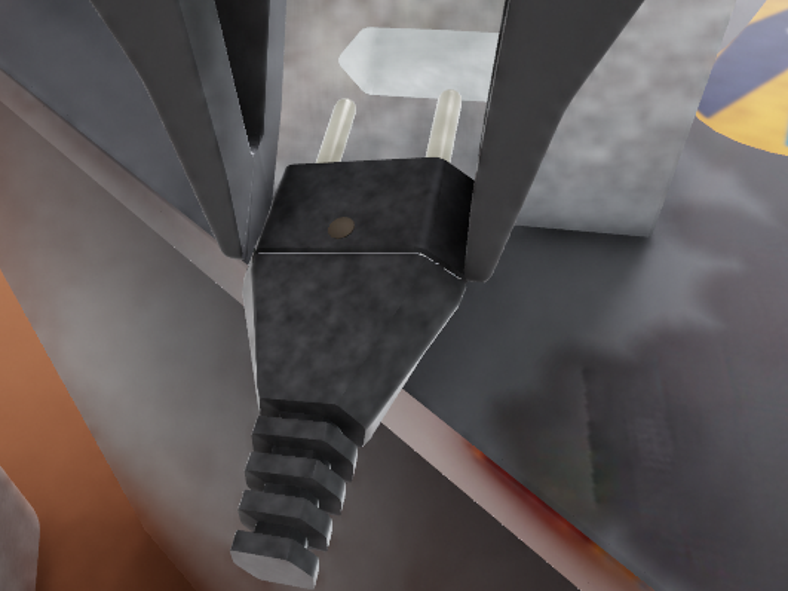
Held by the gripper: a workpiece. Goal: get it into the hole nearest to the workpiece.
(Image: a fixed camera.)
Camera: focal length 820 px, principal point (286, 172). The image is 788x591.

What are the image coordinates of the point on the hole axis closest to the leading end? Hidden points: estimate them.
(436, 79)
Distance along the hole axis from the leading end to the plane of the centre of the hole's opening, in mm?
3.8 mm
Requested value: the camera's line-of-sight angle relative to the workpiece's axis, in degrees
43.8
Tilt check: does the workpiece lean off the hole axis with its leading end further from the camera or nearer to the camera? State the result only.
Nearer
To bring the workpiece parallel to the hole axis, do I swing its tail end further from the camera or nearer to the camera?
Nearer
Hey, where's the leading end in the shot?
(398, 97)
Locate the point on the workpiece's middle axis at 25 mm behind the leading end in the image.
(369, 204)
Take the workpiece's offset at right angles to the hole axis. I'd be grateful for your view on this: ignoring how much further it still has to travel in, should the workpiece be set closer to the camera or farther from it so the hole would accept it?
closer
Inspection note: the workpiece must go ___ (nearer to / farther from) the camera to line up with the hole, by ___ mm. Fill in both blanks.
Nearer to, 5.0 mm
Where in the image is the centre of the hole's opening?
(438, 65)
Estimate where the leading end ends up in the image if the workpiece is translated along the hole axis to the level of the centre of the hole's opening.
(400, 83)
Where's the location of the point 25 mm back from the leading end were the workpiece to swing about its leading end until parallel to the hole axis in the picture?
(381, 202)
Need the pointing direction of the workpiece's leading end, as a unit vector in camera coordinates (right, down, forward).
[0.26, -0.73, 0.63]
